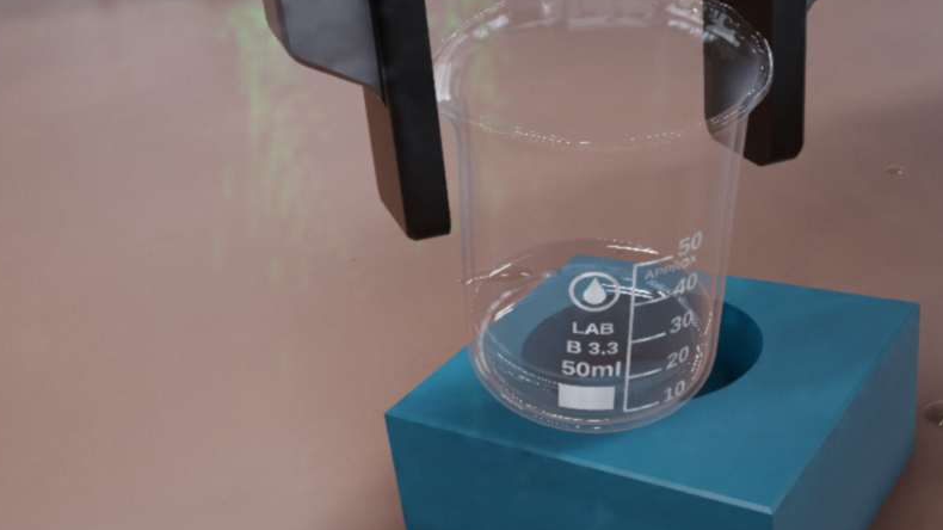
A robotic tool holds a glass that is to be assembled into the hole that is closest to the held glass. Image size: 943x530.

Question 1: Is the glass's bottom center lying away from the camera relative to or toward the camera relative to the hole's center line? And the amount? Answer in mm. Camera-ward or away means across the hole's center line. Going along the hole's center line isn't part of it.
12 mm toward

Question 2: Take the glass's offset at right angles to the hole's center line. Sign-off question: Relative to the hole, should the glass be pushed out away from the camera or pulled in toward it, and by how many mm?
Out away from the camera, 12 mm

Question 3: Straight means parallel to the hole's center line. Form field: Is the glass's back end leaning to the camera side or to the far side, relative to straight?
The back end leans 14° to the camera side.

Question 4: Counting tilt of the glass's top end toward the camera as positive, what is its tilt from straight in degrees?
14°

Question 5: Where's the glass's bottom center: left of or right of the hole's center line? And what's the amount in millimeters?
9 mm left

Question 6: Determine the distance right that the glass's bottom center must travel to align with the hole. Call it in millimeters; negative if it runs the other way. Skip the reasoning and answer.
9

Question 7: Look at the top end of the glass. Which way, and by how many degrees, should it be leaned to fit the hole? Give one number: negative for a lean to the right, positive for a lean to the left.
+6°

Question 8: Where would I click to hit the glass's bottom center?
(588, 356)

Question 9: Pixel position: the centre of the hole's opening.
(639, 344)

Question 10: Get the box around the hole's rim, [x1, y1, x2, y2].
[521, 290, 762, 406]

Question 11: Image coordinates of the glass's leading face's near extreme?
(591, 439)

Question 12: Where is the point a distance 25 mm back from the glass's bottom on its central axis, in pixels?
(593, 245)

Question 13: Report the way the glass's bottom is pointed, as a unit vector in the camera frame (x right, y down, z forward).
[0.07, 0.74, 0.66]

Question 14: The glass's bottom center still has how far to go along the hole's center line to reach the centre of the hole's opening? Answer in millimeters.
5 mm

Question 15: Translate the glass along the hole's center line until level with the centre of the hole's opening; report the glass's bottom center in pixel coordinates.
(591, 381)

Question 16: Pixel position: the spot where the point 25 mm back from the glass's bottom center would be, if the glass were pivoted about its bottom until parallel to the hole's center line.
(576, 228)
